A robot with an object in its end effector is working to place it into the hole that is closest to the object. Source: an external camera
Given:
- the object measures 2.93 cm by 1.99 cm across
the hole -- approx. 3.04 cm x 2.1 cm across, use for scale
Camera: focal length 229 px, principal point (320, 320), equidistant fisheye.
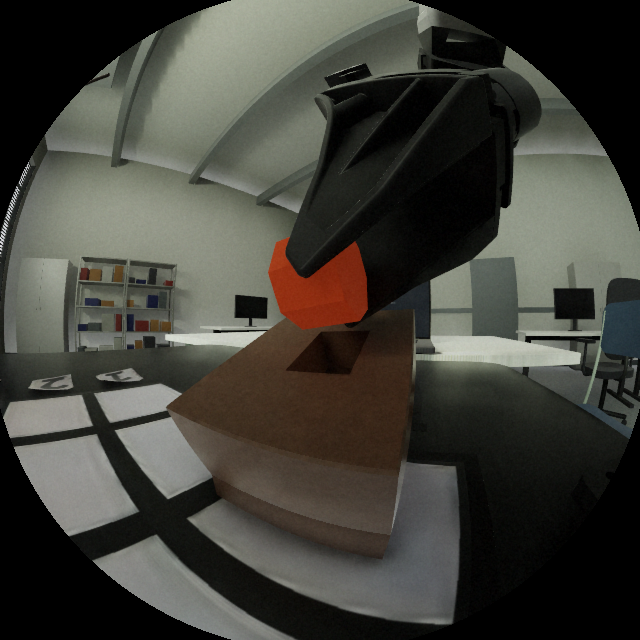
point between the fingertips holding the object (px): (318, 292)
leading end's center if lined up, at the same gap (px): (327, 320)
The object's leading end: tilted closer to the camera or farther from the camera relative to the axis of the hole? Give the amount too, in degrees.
closer, 4 degrees
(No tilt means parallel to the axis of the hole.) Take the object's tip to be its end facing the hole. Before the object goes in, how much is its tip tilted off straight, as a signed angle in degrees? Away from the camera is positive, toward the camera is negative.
-4°
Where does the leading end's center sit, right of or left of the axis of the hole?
right
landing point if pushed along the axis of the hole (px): (340, 347)
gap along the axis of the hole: 10.5 mm
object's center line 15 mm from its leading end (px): (323, 275)
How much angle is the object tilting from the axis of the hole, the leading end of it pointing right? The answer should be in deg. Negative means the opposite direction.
5
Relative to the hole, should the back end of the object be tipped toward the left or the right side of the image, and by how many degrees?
Toward the right side, 5 degrees
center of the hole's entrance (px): (332, 348)
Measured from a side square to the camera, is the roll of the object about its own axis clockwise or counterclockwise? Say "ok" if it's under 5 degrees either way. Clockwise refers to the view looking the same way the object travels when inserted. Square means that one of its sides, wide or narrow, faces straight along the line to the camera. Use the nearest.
clockwise
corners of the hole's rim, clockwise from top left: (321, 331), (370, 330), (349, 374), (285, 370)
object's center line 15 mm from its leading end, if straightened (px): (328, 274)
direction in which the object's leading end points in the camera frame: [0.27, 0.93, 0.24]
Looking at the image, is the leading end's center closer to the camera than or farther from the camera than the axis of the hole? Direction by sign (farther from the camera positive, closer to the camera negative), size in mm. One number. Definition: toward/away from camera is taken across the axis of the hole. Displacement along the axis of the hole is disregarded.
-0.3
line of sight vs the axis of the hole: 64 degrees
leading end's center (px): (336, 319)
